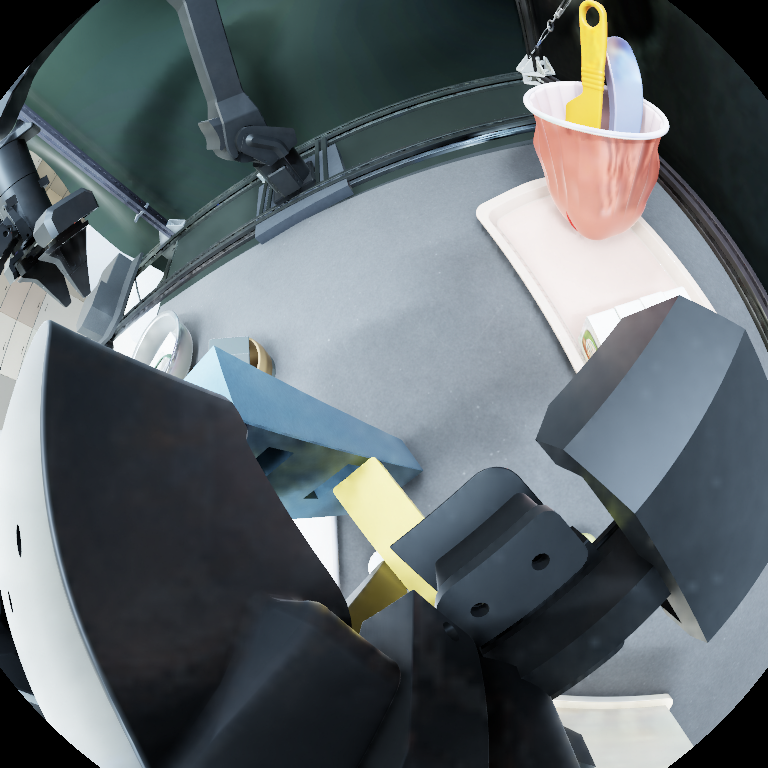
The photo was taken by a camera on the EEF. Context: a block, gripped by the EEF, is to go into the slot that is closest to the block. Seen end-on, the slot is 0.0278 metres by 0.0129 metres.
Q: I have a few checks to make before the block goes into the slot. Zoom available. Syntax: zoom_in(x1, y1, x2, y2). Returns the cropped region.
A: zoom_in(270, 400, 440, 570)
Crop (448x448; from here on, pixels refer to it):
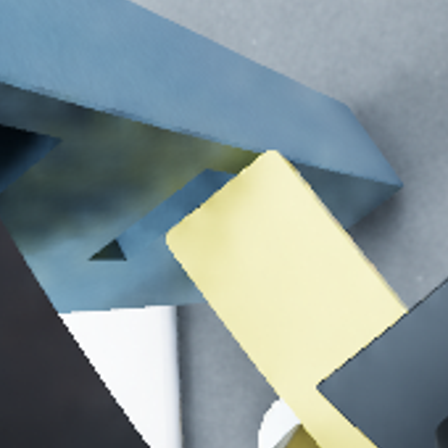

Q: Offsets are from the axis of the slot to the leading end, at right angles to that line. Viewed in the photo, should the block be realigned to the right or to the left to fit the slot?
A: Left

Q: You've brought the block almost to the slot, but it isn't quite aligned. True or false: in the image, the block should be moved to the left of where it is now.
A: True

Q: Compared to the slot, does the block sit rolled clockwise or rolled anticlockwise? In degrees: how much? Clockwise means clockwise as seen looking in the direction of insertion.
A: 11 deg clockwise

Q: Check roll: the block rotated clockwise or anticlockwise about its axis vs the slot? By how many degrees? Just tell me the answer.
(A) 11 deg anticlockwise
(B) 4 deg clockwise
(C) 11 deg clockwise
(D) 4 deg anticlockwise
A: C

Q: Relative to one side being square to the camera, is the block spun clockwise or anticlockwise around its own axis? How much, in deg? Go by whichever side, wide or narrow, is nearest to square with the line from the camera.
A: 8 deg anticlockwise

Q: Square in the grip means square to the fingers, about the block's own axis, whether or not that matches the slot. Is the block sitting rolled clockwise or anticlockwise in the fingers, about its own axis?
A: Clockwise

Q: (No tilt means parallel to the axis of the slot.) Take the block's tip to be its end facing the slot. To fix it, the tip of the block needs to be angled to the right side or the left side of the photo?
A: It needs to be angled to the right side.

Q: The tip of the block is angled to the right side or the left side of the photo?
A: It is angled to the left side.

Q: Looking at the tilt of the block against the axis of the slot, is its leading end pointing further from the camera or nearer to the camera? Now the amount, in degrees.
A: 2 deg nearer
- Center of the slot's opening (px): (163, 218)
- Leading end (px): (224, 194)
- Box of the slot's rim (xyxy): [86, 168, 240, 260]
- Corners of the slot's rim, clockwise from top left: (86, 259), (205, 168), (240, 175), (127, 260)
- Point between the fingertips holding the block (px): (380, 403)
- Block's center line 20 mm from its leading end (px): (293, 285)
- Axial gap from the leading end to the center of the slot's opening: 1.5 mm
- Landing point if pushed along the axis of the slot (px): (220, 187)
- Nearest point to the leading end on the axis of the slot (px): (167, 225)
